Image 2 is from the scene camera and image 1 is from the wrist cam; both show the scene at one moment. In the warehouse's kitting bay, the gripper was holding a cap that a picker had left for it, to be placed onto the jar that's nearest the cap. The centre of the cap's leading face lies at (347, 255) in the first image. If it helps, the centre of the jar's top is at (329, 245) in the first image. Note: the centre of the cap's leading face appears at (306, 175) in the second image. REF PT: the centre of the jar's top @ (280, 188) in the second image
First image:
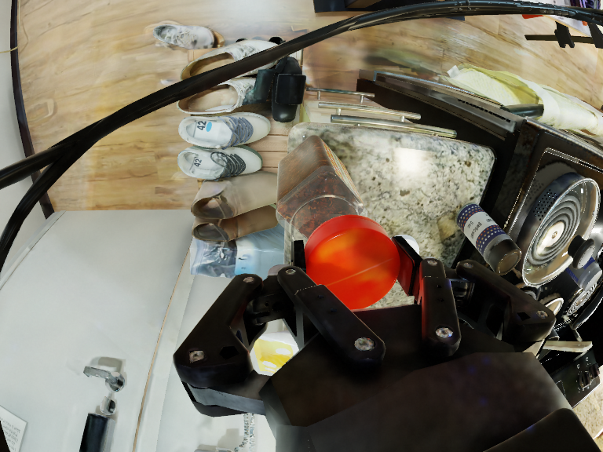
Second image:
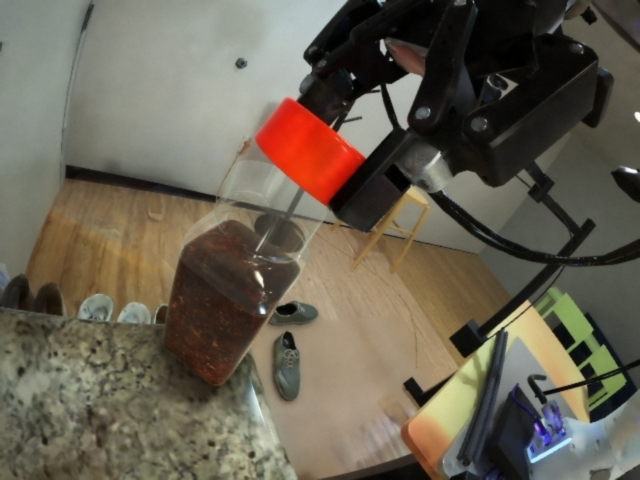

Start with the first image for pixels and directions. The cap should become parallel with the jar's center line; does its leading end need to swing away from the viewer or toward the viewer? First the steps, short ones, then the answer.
Leading end at (347, 255)
20 mm back along its center line: (354, 272)
If it were straight, that would be at (354, 278)
The difference has a component of 5.5 px toward the viewer
At about 1.18 px/mm, that's 5.5 / 1.18 = 4.7 mm
Its back end leans asin(4.7 / 20) = 14° that way, so its leading end points away from the viewer
So: Toward
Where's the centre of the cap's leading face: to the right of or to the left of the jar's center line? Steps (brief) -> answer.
Leading end at (347, 255), jar at (329, 245)
Gap along the axis ≈ 14.0 mm
Pushed straight on, it lands at (343, 242)
Its miss has a component of 14.5 px to the right
Scale that way ≈ 1.5 px/mm
Offset = 14.5 / 1.5 = 9.7 mm
So: Right
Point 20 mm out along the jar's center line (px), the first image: (334, 266)
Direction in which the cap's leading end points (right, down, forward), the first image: [-0.03, -0.37, 0.93]
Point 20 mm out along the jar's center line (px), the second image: (300, 152)
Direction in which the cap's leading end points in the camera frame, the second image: [-0.63, 0.71, 0.31]
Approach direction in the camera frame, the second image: [-0.48, 0.72, 0.49]
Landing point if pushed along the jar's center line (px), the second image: (292, 201)
